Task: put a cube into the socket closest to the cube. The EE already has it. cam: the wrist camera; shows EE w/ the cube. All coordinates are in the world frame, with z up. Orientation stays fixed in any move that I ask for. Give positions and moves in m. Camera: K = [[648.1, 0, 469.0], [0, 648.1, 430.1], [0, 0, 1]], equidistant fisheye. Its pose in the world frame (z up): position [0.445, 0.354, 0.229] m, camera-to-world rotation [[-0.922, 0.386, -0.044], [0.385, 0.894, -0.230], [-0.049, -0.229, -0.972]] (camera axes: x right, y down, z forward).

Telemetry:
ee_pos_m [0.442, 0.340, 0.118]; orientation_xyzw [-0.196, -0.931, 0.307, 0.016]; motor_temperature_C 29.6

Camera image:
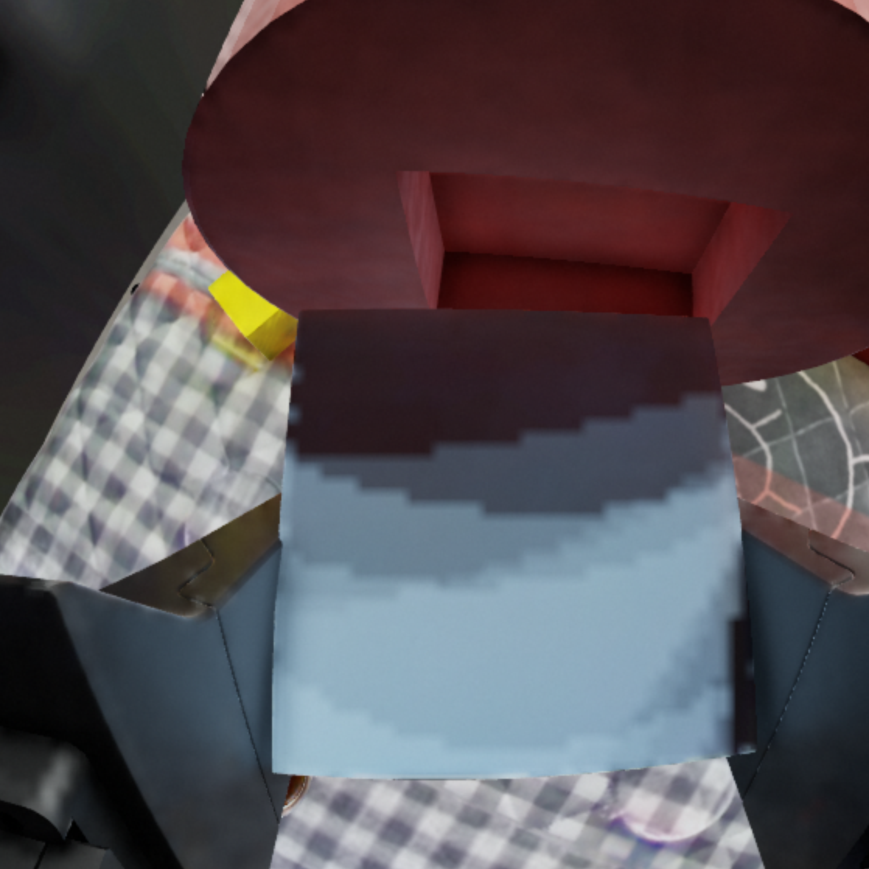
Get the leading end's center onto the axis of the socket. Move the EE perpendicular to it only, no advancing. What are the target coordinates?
[0.430, 0.347, 0.122]
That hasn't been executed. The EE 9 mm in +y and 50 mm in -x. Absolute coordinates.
[0.392, 0.349, 0.118]
